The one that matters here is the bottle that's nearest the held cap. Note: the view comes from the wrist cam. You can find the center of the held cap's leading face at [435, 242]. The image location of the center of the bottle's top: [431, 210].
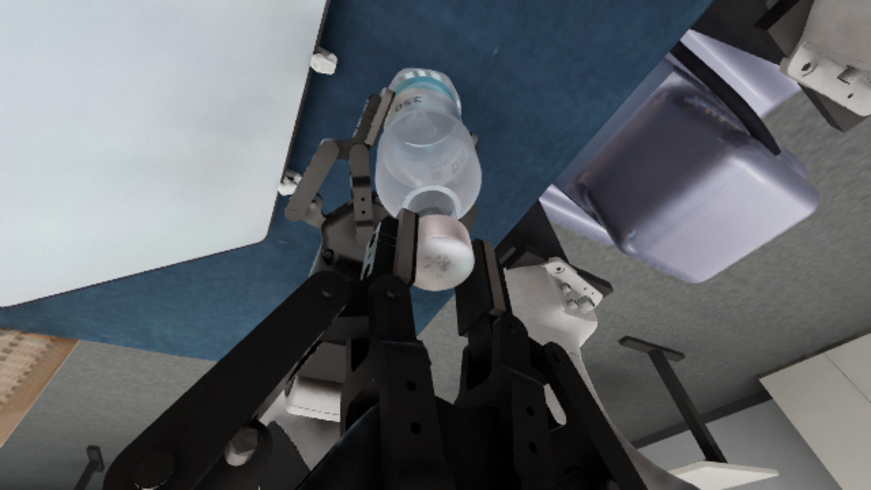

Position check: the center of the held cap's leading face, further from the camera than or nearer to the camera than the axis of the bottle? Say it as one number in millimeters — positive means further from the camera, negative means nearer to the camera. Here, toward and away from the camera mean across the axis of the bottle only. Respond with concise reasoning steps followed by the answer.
Leading end at [435, 242], bottle at [431, 210]
Gap along the axis ≈ 34.3 mm
Pushed straight on, it lands at [430, 196]
Its miss has a component of 13.9 px nearer to the camera
Scale that way ≈ 1.55 px/mm
Offset = 13.9 / 1.55 = 9.0 mm
Final answer: -9.0

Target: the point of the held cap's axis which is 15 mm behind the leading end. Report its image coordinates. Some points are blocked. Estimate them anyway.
[438, 266]

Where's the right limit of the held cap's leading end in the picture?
[469, 239]

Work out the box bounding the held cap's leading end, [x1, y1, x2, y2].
[400, 214, 469, 268]

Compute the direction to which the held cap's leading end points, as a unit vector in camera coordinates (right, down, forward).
[-0.07, -0.63, 0.78]

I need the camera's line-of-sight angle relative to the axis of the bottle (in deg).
38°

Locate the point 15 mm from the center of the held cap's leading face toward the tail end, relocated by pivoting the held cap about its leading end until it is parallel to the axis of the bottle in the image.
[437, 268]
